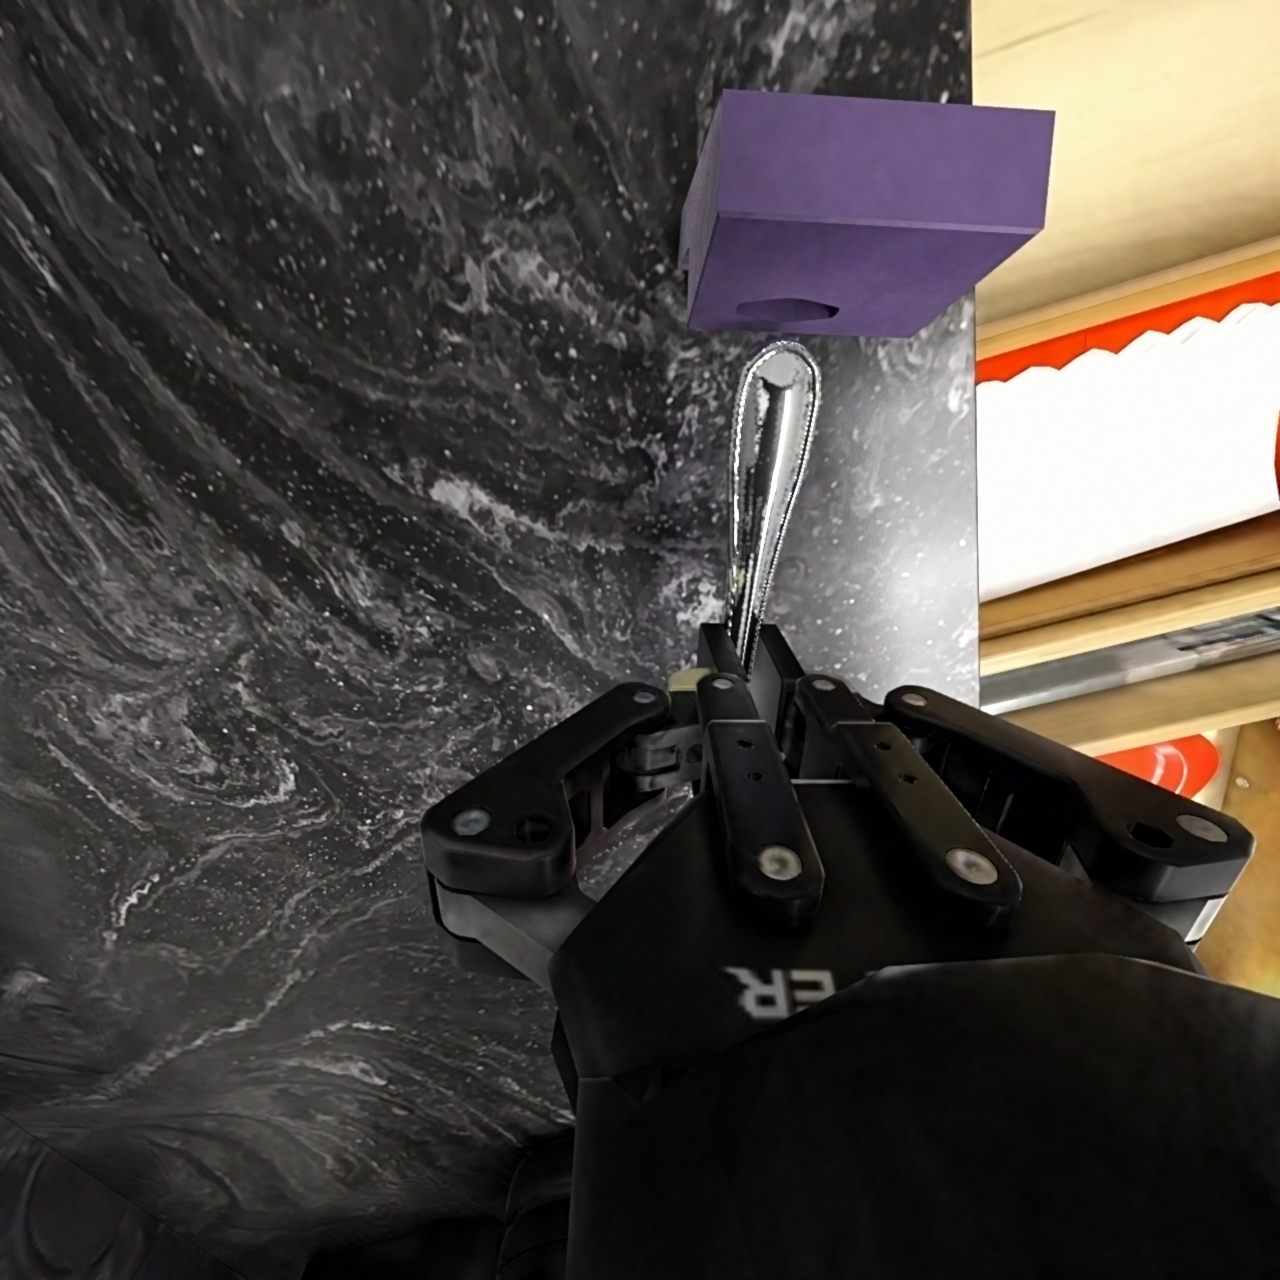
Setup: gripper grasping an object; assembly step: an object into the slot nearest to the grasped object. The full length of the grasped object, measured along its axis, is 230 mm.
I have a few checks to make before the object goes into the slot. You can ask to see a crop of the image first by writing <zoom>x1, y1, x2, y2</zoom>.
<zoom>600, 250, 1030, 680</zoom>
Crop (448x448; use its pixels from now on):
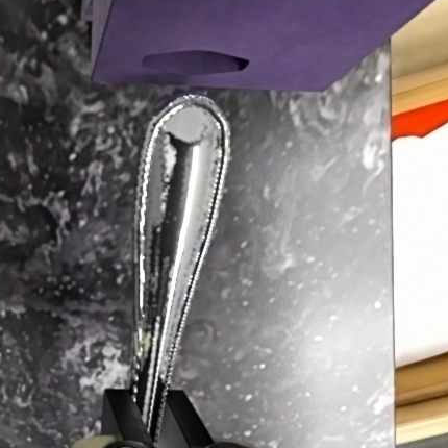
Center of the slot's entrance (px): [194, 63]
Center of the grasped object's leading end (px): [192, 91]
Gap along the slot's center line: 5.7 mm
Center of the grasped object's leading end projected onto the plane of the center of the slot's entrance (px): [194, 62]
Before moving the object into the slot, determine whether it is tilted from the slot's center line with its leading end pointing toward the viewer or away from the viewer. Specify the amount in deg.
26 degrees toward
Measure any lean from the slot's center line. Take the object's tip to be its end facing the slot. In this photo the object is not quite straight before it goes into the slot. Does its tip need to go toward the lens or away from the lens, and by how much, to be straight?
Away from the lens, 26°
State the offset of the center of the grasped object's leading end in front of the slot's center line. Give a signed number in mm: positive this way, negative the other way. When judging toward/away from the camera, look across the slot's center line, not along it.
0.2
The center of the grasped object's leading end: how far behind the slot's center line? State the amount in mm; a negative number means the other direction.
-0.2
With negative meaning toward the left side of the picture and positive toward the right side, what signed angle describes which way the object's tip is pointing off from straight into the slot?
+5°
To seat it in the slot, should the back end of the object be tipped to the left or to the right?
right
